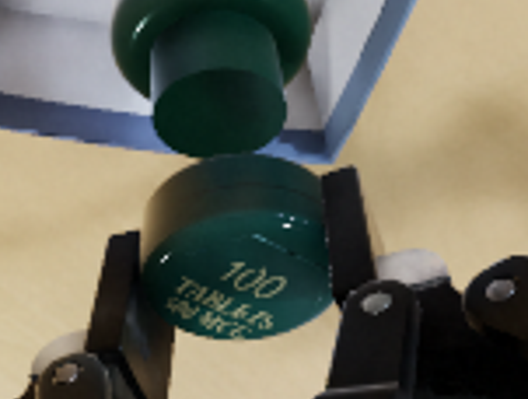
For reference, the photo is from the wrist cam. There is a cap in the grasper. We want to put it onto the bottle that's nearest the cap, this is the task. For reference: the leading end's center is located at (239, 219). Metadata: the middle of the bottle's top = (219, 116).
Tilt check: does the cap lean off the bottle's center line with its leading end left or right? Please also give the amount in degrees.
0.6° right
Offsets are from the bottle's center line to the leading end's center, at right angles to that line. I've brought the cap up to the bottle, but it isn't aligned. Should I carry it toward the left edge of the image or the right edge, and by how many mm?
The left edge, 2 mm
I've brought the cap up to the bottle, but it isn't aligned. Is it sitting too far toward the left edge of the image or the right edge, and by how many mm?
The right edge, 2 mm
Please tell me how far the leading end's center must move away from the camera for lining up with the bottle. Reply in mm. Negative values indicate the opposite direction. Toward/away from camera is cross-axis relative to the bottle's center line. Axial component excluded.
1
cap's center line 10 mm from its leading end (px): (243, 257)
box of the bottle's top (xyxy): [151, 68, 287, 160]
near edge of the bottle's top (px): (214, 68)
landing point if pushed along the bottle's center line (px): (226, 113)
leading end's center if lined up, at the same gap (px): (231, 223)
